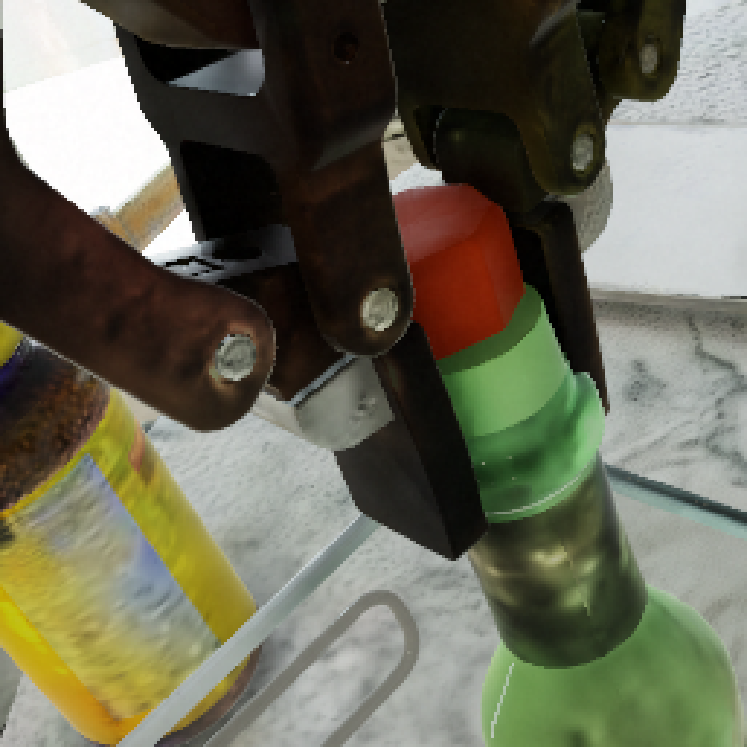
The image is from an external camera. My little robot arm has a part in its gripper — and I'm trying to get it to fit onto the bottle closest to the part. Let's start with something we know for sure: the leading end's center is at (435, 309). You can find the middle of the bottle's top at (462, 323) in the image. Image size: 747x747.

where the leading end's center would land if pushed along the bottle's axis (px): (438, 318)
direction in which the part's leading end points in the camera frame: [0.26, 0.78, 0.57]
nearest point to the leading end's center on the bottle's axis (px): (458, 314)
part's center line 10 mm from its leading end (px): (415, 246)
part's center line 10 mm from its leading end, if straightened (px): (409, 248)
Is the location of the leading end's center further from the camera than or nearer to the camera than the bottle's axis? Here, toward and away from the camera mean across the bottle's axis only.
further
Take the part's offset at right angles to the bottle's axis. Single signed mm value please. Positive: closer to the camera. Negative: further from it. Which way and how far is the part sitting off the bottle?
-3.4
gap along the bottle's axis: 1.5 mm
